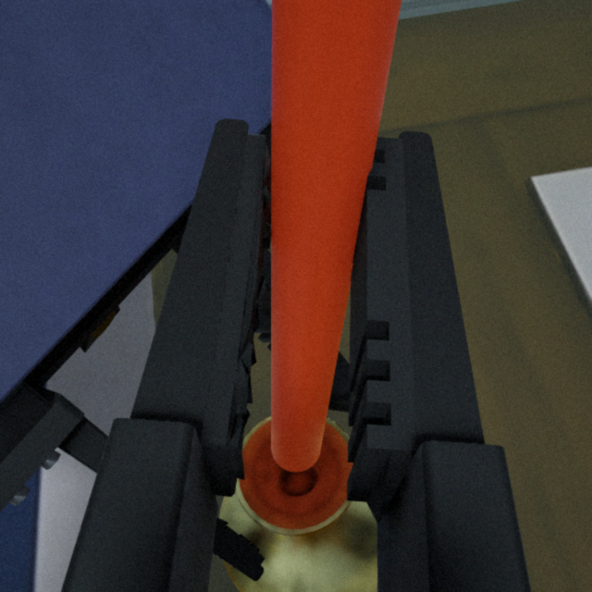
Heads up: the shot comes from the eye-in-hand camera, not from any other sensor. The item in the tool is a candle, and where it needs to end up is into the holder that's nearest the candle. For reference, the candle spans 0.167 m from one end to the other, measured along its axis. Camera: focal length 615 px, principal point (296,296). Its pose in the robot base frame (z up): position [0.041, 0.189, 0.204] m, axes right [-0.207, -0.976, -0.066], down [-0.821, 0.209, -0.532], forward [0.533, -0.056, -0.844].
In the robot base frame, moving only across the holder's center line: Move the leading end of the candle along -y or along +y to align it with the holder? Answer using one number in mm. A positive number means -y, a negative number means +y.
-1.1
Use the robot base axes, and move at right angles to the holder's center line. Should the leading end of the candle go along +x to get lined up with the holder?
yes
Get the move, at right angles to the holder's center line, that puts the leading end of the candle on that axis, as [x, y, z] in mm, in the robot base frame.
[3.7, 1.1, 0.0]
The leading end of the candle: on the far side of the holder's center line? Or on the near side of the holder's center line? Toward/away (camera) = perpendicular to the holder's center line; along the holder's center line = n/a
near side
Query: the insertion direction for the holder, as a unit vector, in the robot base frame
[0.00, 0.00, -1.00]
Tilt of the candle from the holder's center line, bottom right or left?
left
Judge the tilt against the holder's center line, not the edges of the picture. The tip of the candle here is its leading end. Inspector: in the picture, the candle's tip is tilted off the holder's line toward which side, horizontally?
Left
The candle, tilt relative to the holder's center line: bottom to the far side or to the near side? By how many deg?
0°
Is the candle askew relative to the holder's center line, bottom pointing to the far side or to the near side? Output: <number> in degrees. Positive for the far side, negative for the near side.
0
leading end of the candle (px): (295,449)
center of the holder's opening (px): (295,468)
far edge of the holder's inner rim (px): (284,417)
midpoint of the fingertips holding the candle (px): (319,179)
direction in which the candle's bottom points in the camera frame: [-0.03, 0.55, 0.83]
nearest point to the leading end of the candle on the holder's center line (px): (288,435)
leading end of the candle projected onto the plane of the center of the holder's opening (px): (302,480)
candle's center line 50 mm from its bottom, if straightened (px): (276,353)
